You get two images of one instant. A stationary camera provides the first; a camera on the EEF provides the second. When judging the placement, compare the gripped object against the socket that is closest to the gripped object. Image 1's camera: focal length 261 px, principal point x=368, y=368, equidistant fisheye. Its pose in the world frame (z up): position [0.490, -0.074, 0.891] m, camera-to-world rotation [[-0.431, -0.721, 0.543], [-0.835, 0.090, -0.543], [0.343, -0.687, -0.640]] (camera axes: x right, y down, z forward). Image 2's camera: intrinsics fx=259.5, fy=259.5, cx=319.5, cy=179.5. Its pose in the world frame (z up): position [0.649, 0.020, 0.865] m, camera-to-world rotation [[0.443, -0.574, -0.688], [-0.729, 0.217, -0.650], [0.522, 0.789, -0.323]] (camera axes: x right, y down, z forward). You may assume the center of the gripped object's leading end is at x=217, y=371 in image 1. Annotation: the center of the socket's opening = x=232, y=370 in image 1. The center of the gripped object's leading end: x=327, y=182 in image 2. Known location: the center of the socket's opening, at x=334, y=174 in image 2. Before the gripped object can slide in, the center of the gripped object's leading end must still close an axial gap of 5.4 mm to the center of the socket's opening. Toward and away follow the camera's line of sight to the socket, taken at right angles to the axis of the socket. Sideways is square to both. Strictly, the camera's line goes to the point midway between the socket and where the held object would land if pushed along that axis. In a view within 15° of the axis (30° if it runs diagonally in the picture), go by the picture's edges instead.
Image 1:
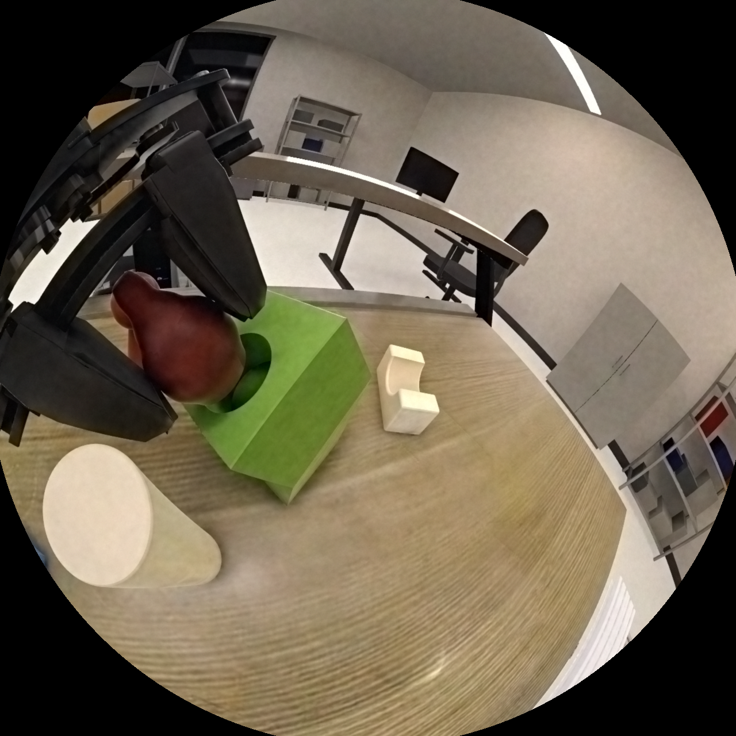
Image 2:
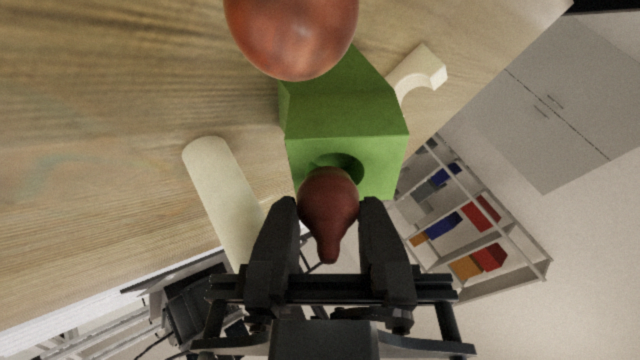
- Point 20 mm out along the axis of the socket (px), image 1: x=196, y=337
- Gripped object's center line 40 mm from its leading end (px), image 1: x=131, y=292
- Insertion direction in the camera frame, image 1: [0.22, 0.51, 0.83]
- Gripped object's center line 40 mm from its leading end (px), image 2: x=328, y=251
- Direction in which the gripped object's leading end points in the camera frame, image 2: [0.01, -0.75, 0.66]
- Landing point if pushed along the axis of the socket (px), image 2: x=327, y=174
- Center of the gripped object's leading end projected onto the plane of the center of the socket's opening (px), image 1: x=226, y=379
